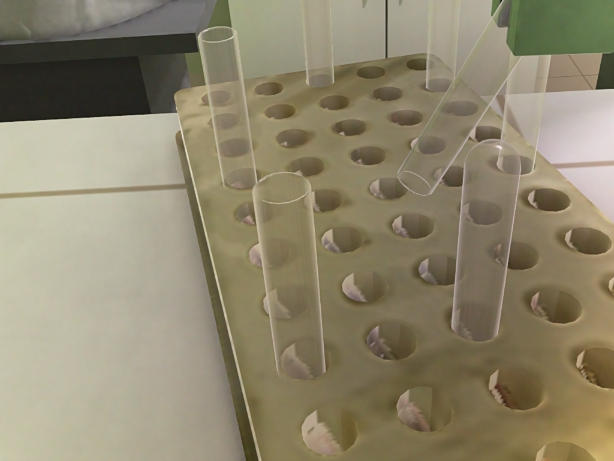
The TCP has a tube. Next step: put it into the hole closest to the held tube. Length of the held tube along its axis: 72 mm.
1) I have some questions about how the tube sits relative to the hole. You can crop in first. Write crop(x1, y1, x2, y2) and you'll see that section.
crop(290, 10, 530, 250)
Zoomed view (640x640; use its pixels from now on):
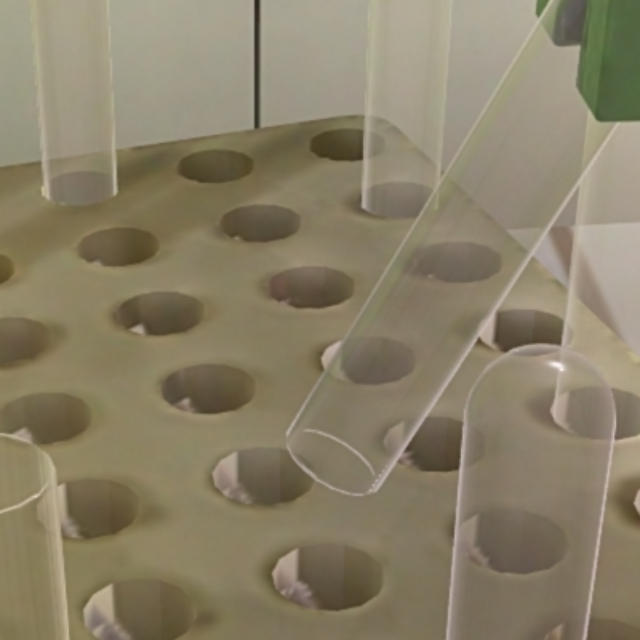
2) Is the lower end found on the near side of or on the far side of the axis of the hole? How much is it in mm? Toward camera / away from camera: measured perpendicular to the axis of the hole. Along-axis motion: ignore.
1 mm to the far side
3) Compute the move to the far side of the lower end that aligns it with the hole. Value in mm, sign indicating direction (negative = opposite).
-1
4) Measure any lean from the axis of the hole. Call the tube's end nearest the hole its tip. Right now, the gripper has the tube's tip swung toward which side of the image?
Left
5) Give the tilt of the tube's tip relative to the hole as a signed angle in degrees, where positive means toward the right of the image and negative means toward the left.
-27°
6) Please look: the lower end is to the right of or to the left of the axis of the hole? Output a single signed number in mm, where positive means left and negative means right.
0
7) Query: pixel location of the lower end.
[331, 462]
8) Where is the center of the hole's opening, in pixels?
[328, 576]
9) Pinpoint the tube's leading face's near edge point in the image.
[332, 490]
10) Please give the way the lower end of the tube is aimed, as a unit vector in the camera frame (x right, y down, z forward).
[-0.40, 0.73, 0.56]
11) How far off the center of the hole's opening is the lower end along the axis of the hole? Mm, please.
15 mm
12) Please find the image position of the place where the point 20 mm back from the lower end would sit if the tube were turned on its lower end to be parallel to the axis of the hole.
[336, 293]
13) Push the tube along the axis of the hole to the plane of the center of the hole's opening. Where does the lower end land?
[328, 573]
